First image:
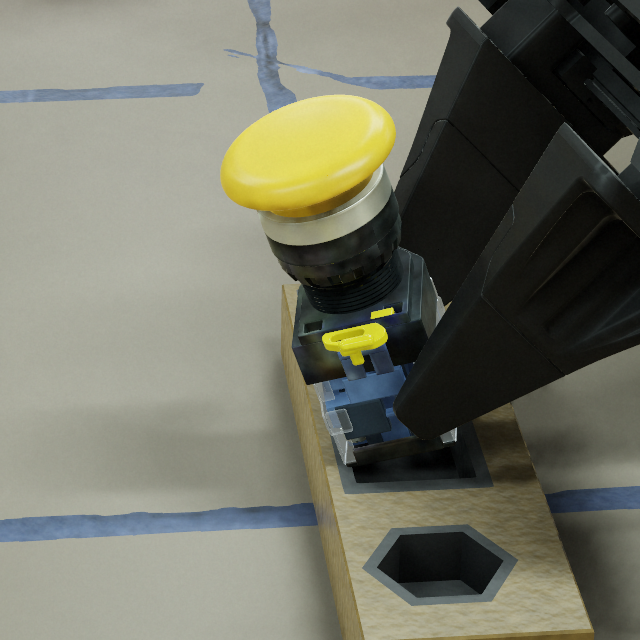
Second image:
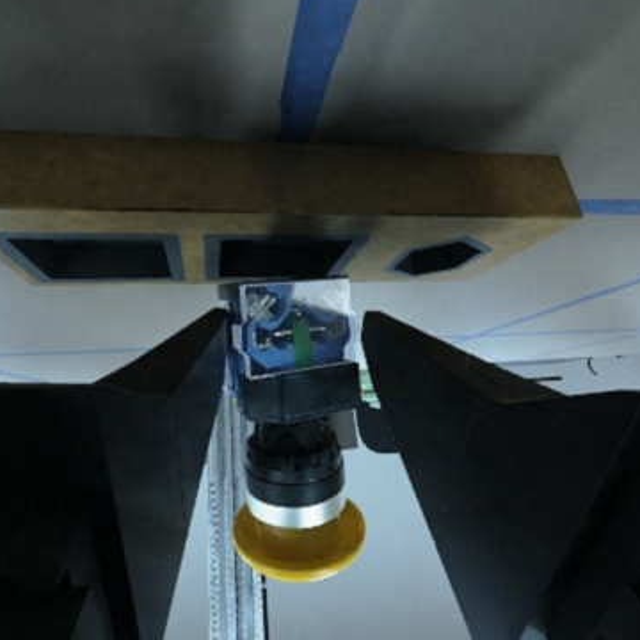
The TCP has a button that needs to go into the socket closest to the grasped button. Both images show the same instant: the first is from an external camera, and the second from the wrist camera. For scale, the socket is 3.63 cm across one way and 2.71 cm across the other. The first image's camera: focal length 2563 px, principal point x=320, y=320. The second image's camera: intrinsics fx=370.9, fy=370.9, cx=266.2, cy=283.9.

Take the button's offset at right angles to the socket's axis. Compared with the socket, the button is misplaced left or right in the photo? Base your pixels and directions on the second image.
Left
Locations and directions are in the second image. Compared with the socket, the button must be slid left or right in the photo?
Right
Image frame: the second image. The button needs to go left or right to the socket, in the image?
Right
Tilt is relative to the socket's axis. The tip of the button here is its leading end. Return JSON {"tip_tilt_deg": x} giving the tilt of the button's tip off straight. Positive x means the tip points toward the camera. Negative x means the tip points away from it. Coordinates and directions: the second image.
{"tip_tilt_deg": 19}
